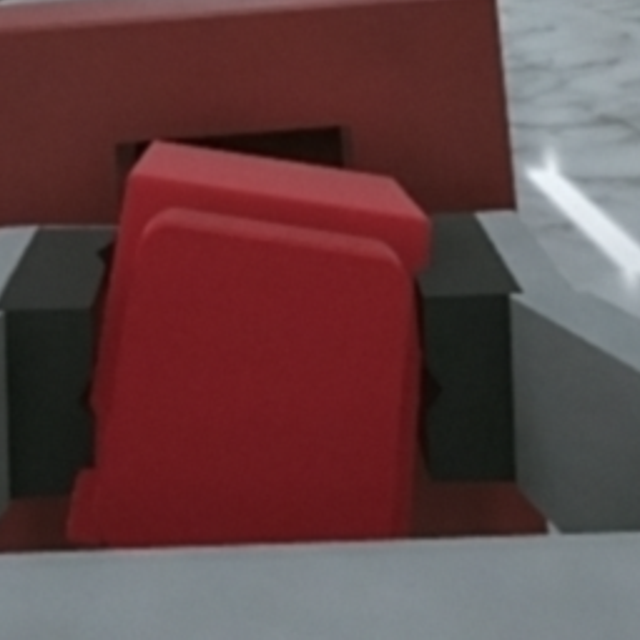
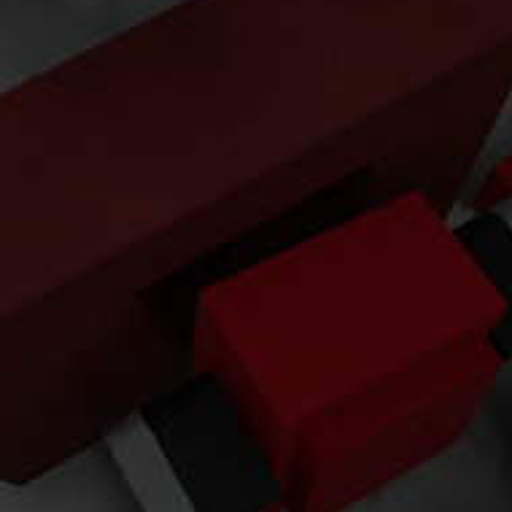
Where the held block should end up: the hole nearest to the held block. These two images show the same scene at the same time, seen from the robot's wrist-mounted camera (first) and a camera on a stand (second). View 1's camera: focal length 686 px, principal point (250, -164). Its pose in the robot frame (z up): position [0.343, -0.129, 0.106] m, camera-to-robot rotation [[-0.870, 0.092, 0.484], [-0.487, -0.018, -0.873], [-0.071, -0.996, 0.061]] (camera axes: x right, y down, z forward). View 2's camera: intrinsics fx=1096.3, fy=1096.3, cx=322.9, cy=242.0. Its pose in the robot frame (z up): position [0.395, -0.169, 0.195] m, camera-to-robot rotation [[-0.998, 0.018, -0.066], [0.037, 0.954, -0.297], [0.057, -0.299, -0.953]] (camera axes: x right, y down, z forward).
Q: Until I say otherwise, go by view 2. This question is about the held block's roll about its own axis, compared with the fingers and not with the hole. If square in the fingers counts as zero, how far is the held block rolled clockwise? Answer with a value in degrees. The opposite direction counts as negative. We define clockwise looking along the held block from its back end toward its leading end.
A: 10

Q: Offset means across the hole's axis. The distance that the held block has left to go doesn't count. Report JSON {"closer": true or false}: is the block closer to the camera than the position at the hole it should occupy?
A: {"closer": false}

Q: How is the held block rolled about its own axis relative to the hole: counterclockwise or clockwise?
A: Clockwise

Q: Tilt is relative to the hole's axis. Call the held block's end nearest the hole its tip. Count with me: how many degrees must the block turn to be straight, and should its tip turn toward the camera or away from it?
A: 11 degrees, toward the camera.
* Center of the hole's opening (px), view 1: (241, 256)
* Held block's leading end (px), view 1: (255, 295)
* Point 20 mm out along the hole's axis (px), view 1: (240, 360)
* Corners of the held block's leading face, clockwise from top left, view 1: (152, 140), (393, 177), (369, 467), (105, 422)
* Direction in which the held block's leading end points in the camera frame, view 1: [-0.01, 0.25, 0.97]
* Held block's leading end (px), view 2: (297, 302)
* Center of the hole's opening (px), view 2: (259, 262)
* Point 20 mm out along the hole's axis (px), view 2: (338, 391)
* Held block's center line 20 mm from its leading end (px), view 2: (382, 424)
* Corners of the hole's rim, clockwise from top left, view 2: (137, 292), (374, 159), (353, 239), (162, 349)
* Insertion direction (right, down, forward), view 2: [-0.52, -0.82, 0.23]
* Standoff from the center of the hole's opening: 7.0 mm
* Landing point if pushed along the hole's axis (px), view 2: (270, 258)
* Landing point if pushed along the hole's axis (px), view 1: (254, 263)
